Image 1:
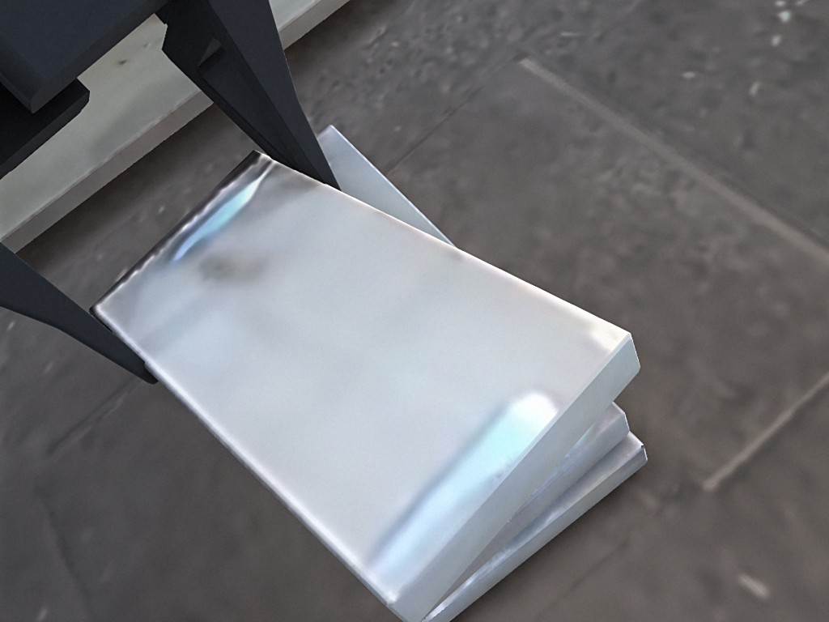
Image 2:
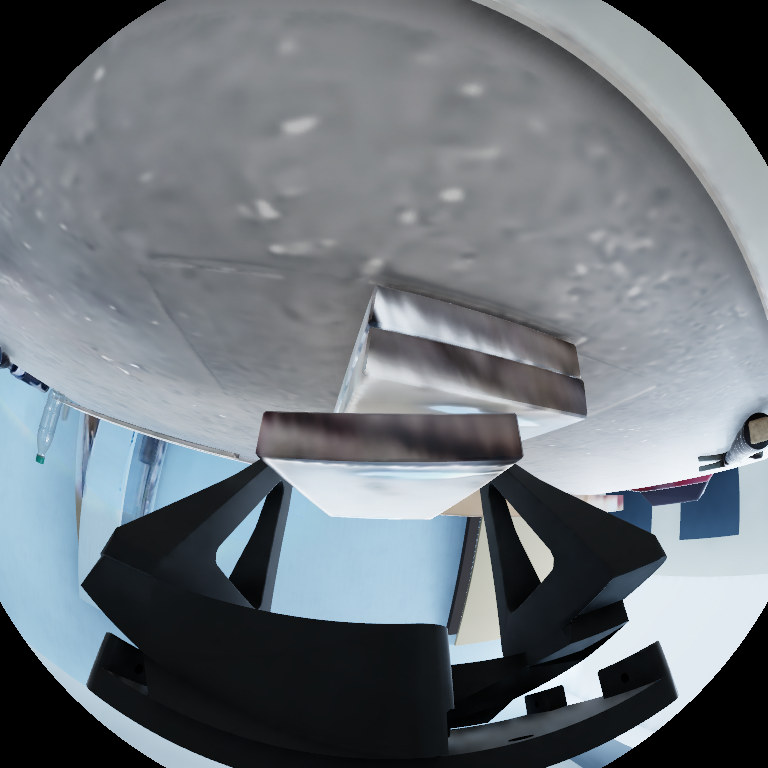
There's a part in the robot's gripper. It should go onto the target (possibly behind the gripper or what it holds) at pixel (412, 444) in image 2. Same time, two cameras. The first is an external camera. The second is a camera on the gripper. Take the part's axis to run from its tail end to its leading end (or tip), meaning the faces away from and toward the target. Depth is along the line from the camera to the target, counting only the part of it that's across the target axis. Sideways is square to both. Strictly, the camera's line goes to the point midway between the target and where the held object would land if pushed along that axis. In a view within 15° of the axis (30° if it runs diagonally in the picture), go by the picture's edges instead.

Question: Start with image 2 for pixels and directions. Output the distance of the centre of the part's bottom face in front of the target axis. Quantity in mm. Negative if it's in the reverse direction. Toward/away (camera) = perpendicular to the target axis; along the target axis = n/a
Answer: -8.1
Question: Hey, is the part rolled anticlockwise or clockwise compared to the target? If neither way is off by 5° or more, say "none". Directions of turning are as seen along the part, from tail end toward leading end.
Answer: anticlockwise
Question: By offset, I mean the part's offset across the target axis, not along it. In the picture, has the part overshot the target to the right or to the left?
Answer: It has overshot to the left.
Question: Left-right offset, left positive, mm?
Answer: 12.6 mm
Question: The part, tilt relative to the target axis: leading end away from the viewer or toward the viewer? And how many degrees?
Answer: away, 9°
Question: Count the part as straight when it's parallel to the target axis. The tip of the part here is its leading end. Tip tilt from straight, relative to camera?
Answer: 9° away from the camera.
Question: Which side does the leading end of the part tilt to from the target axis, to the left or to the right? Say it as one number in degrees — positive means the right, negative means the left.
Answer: -6
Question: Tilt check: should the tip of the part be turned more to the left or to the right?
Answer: right
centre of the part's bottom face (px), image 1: (328, 346)
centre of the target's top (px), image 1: (358, 325)
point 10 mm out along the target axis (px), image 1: (345, 310)
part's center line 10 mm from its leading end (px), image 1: (312, 326)
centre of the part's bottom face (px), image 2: (383, 476)
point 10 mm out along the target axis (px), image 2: (410, 463)
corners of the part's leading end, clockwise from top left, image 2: (260, 405), (516, 412), (431, 500), (330, 498)
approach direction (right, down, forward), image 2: [0.13, -0.92, 0.37]
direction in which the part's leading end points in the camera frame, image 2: [0.02, -0.86, 0.52]
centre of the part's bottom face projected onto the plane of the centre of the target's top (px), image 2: (387, 444)
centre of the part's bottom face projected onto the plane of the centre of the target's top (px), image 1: (351, 370)
